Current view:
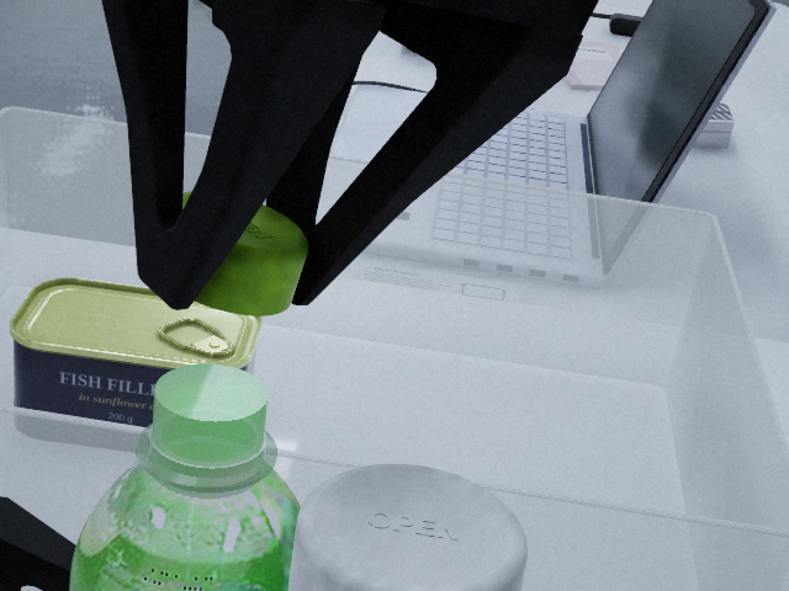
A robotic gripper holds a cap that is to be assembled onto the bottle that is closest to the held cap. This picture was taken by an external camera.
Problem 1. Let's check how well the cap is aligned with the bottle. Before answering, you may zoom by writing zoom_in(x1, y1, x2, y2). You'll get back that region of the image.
zoom_in(70, 231, 430, 591)
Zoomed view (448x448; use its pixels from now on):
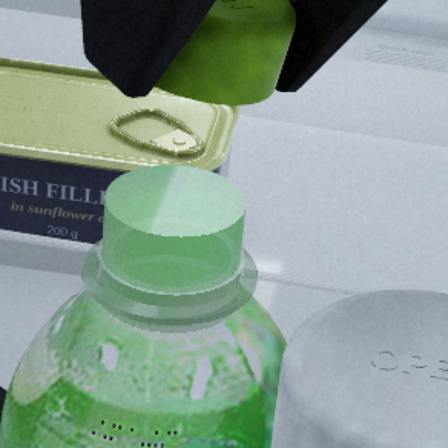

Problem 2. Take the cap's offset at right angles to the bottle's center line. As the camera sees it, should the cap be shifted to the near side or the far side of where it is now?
the far side

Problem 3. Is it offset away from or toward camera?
Toward

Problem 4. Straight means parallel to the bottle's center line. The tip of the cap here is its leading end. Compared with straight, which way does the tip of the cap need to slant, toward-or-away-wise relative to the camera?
Away from the camera

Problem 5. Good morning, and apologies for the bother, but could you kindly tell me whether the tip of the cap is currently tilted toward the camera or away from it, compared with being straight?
Toward

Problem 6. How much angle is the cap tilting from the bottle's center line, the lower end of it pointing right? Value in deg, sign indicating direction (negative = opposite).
-13

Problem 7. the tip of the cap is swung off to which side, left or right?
left

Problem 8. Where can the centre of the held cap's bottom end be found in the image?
[188, 59]

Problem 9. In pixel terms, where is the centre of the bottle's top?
[175, 199]

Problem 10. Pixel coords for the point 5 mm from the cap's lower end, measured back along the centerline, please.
[197, 33]

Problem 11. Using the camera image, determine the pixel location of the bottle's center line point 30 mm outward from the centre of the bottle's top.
[187, 51]

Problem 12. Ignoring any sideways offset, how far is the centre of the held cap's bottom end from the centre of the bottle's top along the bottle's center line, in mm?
35.8 mm

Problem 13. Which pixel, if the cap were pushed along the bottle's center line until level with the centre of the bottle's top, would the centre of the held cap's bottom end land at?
[173, 244]

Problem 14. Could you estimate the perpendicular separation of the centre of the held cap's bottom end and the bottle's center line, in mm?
15.6 mm
